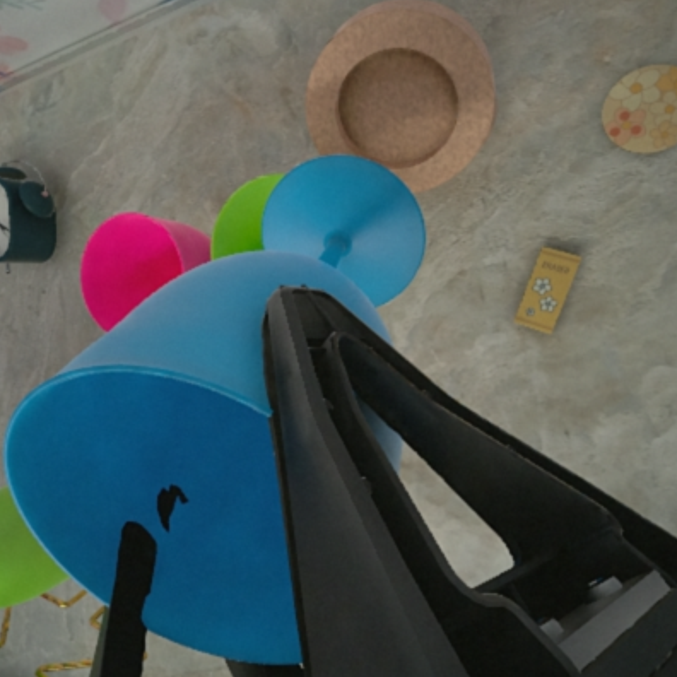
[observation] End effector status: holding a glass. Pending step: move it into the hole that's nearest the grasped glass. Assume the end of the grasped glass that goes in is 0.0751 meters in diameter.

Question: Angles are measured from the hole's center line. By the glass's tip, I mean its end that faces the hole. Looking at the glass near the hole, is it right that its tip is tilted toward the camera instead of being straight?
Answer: No

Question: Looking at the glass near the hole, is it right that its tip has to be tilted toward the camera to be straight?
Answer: Yes

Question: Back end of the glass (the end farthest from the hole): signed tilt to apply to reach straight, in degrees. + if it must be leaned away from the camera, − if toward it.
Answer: 13°

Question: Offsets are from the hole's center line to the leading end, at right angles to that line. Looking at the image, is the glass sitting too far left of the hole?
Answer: Yes

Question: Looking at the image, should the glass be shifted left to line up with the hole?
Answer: No
